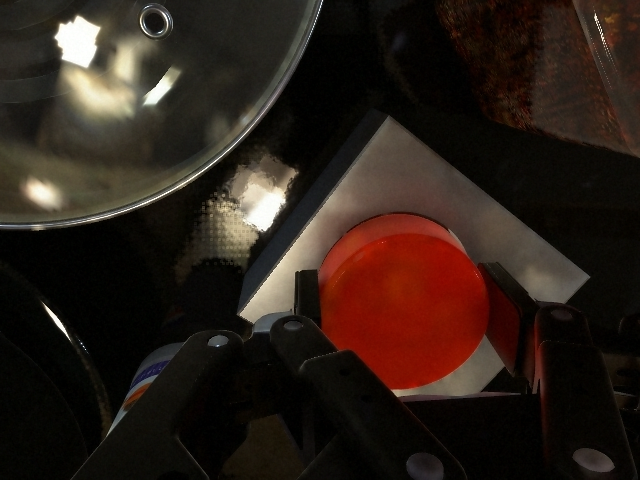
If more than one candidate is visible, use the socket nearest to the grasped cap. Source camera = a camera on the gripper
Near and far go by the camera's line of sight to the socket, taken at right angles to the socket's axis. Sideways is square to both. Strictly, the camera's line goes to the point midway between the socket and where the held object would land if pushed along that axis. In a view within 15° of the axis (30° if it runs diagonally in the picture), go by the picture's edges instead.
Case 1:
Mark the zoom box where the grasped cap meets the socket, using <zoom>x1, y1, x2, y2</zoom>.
<zoom>190, 110, 530, 450</zoom>
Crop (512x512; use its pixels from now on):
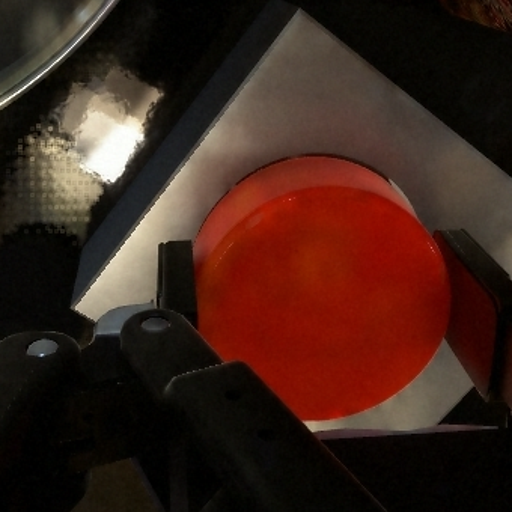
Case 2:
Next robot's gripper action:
Shift the grasped cap 0.6 mm farther from the camera. Then push it straight in.
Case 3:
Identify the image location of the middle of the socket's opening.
(306, 267)
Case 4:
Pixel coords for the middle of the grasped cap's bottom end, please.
(305, 269)
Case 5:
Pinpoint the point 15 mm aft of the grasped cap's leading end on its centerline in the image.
(316, 298)
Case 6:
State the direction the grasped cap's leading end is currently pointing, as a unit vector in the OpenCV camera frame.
[-0.03, -0.32, 0.95]
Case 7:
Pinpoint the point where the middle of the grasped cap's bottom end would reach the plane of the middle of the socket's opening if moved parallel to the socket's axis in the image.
(303, 266)
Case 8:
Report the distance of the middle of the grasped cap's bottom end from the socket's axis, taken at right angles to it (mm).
0.8
